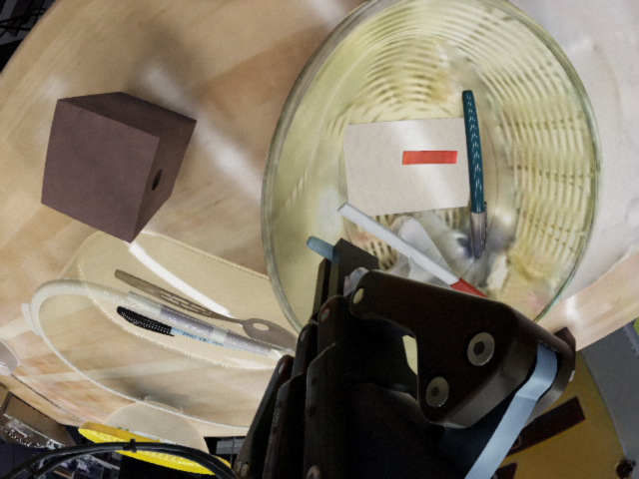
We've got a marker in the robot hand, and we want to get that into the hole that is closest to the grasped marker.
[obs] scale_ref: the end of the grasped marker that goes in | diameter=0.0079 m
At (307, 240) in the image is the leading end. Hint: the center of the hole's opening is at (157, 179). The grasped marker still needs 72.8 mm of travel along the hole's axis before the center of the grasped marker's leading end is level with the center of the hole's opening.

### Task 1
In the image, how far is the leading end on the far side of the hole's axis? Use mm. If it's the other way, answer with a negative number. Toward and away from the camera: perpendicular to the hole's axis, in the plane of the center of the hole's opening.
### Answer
-3.0
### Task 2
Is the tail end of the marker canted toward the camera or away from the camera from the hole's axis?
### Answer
toward
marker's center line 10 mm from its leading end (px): (326, 250)
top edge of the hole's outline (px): (161, 168)
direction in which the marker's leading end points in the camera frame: [-0.86, -0.47, -0.20]
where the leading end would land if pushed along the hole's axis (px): (155, 179)
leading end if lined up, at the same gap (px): (306, 239)
